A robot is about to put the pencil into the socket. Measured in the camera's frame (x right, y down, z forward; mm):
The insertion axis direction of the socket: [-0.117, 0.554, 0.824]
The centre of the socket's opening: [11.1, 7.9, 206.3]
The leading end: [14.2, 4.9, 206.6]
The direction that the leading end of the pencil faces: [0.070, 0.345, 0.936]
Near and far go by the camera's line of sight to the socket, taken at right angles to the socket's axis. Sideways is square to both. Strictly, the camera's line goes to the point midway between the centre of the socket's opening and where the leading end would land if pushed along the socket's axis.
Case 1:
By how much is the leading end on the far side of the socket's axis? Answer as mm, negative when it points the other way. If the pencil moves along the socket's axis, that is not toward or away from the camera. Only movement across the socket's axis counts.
3.4
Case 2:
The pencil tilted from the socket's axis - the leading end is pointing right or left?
right
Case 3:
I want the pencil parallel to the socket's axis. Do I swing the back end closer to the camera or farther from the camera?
farther
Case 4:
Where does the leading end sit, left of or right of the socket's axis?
right
